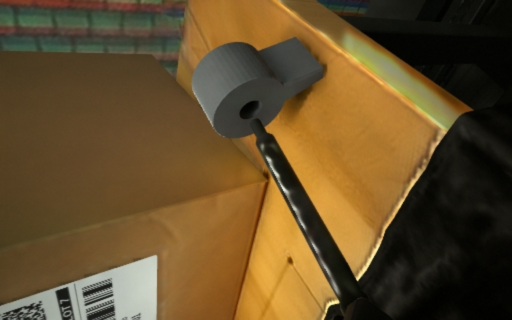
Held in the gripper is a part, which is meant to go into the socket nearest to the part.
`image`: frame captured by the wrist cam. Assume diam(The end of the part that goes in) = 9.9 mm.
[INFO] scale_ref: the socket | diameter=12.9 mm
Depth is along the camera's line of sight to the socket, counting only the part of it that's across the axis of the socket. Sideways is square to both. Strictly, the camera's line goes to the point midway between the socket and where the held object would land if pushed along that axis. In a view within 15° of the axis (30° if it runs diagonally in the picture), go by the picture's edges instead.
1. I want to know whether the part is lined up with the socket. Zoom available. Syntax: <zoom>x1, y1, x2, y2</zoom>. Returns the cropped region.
<zoom>200, 90, 300, 190</zoom>
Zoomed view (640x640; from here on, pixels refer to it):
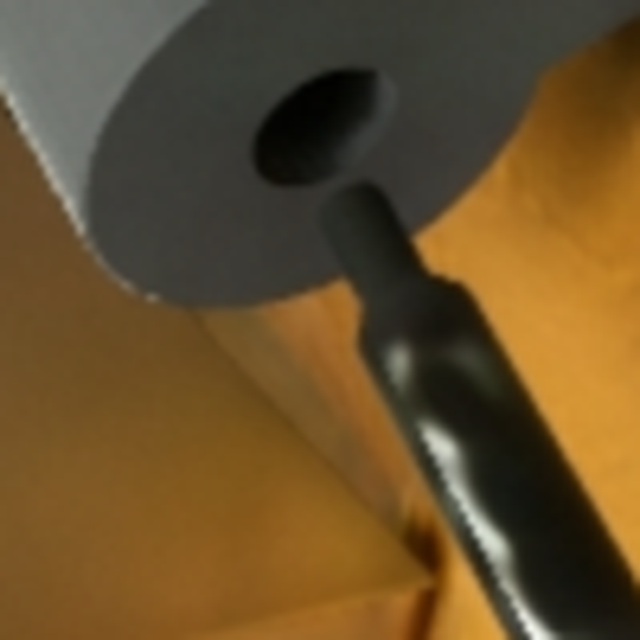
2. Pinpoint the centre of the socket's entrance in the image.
(324, 128)
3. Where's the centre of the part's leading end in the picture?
(351, 210)
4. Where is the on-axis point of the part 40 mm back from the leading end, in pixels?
(565, 599)
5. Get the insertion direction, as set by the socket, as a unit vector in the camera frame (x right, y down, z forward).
[-0.45, -0.74, 0.49]
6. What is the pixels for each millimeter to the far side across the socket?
7.4
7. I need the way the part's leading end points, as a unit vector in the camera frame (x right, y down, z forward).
[-0.37, -0.74, 0.56]
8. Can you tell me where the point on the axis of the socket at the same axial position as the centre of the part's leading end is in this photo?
(369, 198)
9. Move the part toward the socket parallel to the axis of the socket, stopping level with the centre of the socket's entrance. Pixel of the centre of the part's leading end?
(306, 140)
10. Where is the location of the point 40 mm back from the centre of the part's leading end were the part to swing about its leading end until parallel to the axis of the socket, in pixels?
(605, 600)
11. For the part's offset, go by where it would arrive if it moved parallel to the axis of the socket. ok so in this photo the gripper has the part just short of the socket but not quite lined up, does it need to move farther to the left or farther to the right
farther to the right
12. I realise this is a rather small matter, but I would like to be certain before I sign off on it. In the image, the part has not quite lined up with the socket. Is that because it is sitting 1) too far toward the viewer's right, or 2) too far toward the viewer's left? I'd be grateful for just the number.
2
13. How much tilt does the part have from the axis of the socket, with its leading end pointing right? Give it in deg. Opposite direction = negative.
3.3
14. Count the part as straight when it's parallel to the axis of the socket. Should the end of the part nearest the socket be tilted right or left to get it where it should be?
left
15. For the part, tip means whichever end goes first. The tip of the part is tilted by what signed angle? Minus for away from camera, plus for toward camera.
-5.1°
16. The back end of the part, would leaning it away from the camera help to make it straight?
Yes
